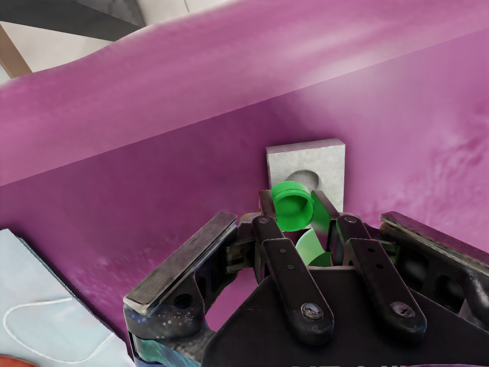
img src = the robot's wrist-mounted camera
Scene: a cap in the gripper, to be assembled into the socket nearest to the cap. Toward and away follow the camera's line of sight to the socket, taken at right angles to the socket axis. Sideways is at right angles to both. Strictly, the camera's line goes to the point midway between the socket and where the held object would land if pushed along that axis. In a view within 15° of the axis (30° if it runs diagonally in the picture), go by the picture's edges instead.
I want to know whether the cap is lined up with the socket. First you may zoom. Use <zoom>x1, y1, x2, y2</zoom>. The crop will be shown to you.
<zoom>230, 110, 370, 250</zoom>
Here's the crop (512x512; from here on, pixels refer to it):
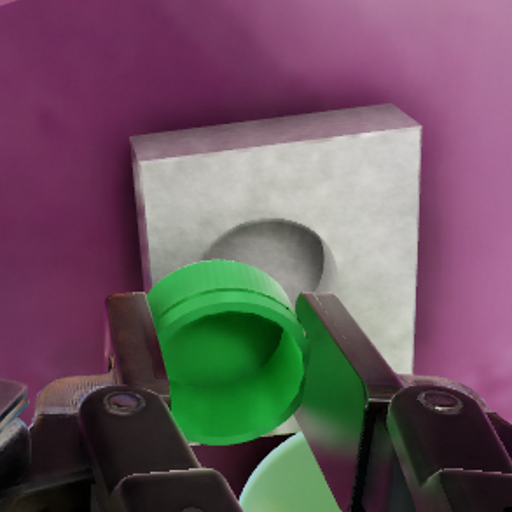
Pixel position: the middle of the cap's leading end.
[210, 324]
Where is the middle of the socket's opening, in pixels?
[263, 287]
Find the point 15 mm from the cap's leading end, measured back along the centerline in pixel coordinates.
[224, 371]
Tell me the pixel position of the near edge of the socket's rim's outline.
[236, 225]
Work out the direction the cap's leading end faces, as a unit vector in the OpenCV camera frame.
[-0.01, -0.49, 0.87]
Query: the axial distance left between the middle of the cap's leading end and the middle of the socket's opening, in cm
1.8 cm
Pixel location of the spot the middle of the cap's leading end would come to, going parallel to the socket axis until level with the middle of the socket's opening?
[194, 281]
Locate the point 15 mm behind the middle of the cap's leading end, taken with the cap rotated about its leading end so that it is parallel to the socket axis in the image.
[226, 365]
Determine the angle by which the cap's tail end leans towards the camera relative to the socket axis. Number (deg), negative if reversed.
-4
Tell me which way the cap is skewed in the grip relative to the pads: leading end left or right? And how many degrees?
0°
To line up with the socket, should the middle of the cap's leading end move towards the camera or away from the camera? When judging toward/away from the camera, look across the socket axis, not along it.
Away
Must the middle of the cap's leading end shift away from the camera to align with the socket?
Yes
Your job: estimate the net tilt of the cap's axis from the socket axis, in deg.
5°
